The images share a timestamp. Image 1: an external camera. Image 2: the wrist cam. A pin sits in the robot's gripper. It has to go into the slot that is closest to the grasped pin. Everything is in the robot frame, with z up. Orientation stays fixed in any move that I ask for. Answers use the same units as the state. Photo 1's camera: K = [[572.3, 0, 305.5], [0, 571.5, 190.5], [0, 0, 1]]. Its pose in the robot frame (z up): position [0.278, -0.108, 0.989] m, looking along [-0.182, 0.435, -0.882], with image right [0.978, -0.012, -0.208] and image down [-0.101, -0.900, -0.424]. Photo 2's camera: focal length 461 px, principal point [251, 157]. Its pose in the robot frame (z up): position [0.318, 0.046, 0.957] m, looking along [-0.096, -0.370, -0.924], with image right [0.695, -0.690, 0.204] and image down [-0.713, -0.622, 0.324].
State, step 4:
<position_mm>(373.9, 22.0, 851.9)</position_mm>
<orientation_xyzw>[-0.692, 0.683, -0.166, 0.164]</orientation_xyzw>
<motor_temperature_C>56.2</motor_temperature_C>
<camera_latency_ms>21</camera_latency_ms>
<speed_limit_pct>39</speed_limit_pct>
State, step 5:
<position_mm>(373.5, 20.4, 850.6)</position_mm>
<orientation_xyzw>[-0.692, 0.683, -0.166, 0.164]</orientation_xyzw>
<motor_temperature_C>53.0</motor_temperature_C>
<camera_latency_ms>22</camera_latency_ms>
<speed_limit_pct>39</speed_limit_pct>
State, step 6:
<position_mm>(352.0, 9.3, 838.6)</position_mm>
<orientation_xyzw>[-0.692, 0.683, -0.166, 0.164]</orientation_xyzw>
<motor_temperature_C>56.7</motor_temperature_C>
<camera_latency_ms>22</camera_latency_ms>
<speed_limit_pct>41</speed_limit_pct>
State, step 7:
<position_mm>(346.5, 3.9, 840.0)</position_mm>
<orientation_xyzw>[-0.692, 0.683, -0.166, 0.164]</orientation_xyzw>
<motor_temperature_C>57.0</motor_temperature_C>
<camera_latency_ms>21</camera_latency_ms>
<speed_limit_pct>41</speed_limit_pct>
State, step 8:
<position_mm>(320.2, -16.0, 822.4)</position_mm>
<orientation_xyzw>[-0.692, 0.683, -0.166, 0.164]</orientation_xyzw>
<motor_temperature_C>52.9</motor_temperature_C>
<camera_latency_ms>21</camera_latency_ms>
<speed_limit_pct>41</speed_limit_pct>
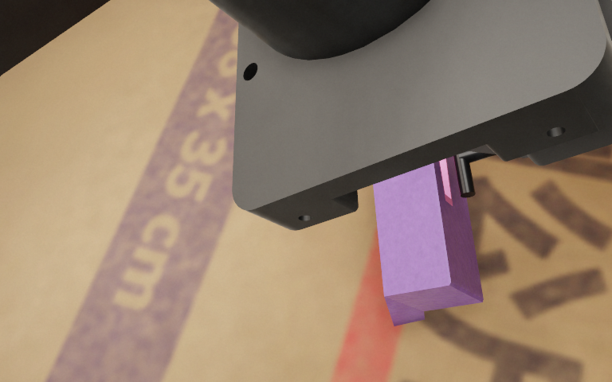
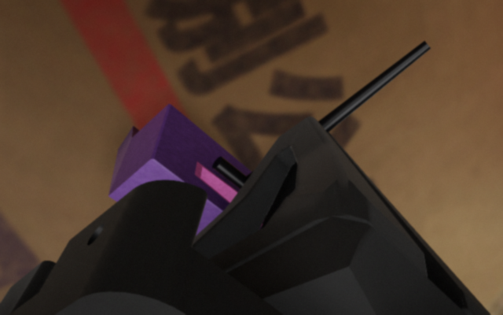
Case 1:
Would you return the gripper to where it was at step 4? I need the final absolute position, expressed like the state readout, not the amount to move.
(373.9, 22.0, 851.9)
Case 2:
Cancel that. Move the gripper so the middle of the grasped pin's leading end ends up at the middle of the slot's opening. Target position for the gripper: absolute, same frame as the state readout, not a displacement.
(316.5, -15.1, 823.1)
